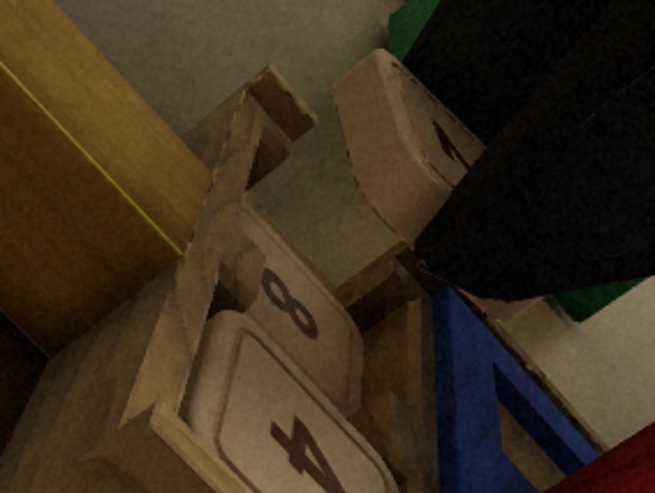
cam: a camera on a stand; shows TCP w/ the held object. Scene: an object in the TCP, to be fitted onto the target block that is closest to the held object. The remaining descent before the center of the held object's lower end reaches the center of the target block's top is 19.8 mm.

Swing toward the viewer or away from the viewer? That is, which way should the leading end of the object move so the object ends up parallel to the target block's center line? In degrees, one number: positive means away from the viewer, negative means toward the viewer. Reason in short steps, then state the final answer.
Leading end at (417, 202)
10 mm back along its center line: (483, 150)
If it were straight, that would be at (485, 152)
The difference has a component of 0.4 px toward the viewer
At about 1.49 px/mm, that's 0.4 / 1.49 = 0.3 mm
Its tail end leans asin(0.3 / 10) = 2° that way, so its leading end points away from the viewer
Answer: -2
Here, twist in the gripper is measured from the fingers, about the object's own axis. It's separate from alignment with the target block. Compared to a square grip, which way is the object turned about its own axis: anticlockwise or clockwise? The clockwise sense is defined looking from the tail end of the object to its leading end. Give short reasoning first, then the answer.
Across its leading end, its midline runs from (339, 132) to (488, 267)
Square in the fingers, that would run from (339, 129) to (489, 269)
So it's rolled about 2° anticlockwise
Answer: anticlockwise
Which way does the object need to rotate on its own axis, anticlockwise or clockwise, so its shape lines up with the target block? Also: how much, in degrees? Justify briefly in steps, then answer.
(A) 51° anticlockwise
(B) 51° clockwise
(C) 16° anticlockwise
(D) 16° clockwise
Across its leading end, its midline runs from (339, 132) to (488, 267)
Matched to the target block, that would run from (338, 117) to (493, 284)
So it's rolled about 16° anticlockwise
Answer: D
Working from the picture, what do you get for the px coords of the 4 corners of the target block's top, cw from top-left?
(227, 177), (367, 331), (361, 446), (195, 271)
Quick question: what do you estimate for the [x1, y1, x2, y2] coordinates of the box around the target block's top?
[195, 177, 367, 446]
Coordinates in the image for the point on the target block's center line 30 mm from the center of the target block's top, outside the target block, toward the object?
(488, 157)
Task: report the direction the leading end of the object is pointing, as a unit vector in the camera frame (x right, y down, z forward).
[-0.73, 0.59, 0.34]
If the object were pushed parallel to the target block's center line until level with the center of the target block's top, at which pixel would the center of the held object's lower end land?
(290, 297)
